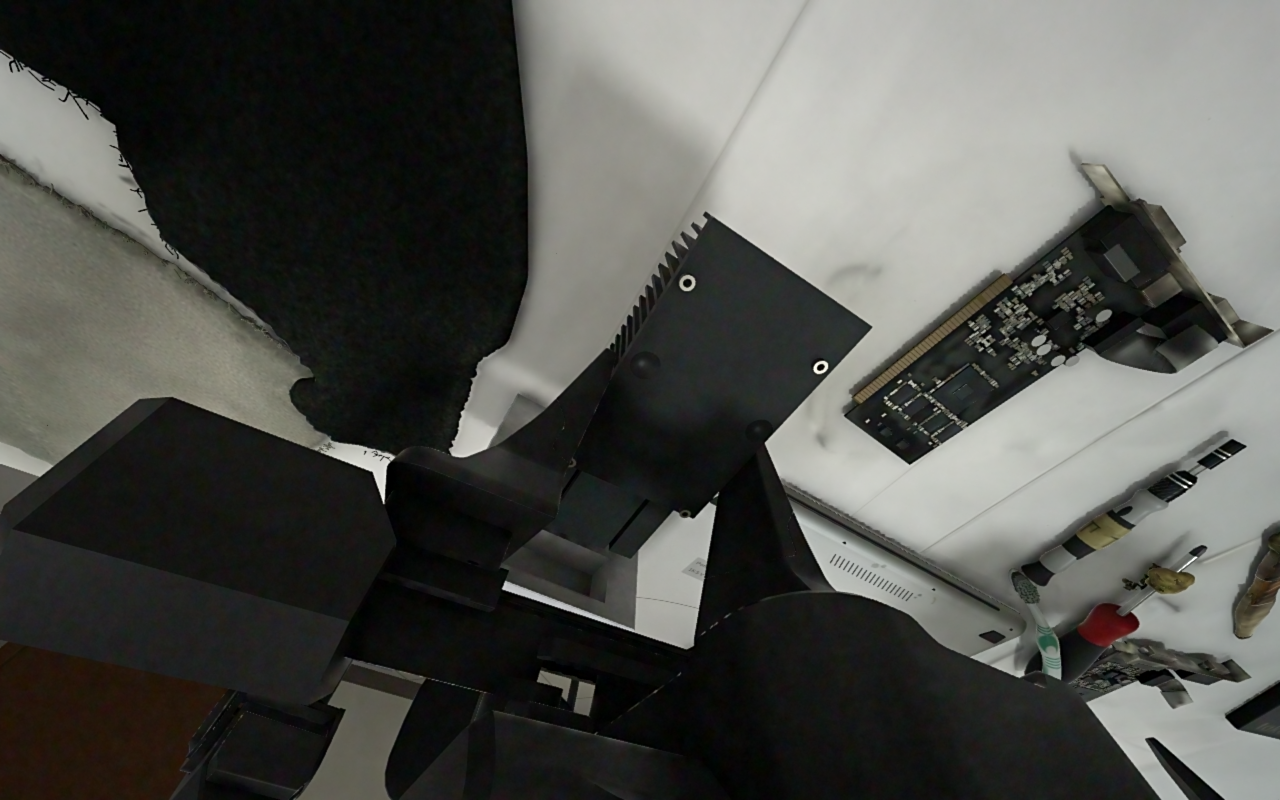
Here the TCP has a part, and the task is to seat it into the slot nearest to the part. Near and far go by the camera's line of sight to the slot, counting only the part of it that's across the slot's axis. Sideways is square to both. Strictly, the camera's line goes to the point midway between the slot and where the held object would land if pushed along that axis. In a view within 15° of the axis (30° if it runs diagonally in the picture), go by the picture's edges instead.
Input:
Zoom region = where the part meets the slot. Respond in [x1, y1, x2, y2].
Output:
[380, 170, 870, 660]
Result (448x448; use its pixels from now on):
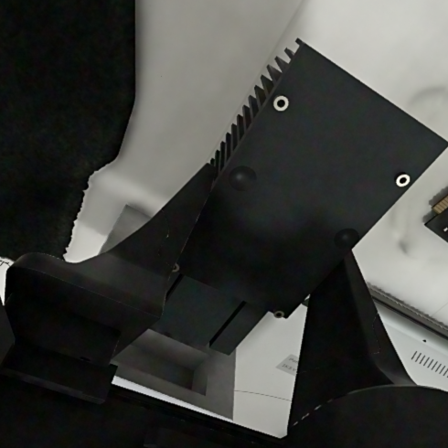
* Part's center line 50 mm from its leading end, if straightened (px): (234, 259)
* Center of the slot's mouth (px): (155, 353)
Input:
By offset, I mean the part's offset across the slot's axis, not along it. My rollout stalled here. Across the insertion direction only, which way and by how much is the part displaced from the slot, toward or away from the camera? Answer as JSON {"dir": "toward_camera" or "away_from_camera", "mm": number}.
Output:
{"dir": "away_from_camera", "mm": 16}
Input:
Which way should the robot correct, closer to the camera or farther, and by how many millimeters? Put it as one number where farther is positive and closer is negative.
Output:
-16 mm
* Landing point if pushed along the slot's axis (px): (171, 332)
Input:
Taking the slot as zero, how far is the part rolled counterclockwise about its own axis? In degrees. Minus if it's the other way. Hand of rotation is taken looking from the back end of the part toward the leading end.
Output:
1
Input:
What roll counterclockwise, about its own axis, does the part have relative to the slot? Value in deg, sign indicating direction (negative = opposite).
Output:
1
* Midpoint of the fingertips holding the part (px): (267, 204)
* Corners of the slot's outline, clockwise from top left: (107, 311), (210, 355), (205, 396), (90, 351)
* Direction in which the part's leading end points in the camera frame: [-0.51, 0.74, 0.44]
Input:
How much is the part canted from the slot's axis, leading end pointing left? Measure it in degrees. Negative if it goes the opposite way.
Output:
-3
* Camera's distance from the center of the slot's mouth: 19.7 cm
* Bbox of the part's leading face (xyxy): [124, 286, 229, 355]
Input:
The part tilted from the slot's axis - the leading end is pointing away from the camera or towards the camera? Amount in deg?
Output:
Towards, 2 deg
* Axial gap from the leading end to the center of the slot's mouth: 11 mm
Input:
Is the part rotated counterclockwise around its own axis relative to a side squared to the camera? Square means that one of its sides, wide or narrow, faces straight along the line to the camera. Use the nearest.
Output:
Yes
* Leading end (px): (181, 320)
